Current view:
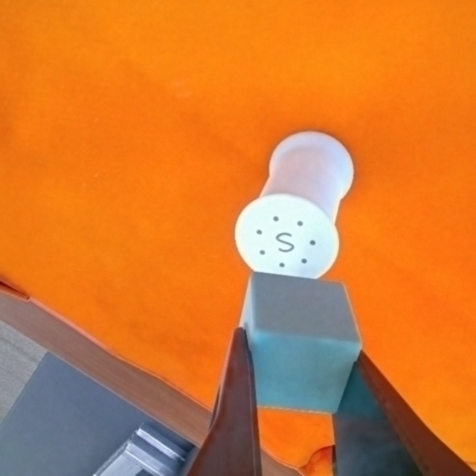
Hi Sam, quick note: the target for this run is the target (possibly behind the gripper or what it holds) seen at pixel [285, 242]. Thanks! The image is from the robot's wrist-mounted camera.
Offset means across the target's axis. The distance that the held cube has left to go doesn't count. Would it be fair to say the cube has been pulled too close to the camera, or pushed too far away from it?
pushed
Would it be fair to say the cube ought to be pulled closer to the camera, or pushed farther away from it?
pulled
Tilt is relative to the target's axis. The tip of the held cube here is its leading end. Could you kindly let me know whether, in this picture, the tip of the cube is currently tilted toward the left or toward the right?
The tip is tilted toward the left.
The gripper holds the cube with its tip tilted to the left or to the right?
The tip is tilted to the left.
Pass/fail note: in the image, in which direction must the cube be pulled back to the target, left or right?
Left
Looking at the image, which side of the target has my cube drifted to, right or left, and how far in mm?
Right, 6 mm
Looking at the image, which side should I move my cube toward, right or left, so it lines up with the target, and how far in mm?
Left, 6 mm
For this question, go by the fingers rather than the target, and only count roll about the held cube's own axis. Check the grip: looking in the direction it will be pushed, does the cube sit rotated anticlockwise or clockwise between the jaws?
It sits rotated clockwise between the jaws.
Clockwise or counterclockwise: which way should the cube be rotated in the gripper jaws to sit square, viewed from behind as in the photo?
Counterclockwise
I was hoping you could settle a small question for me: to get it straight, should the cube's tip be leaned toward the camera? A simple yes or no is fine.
Yes
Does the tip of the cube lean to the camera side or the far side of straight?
It leans to the far side, by 3.3°.
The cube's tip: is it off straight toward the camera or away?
Away, by 3.3°.
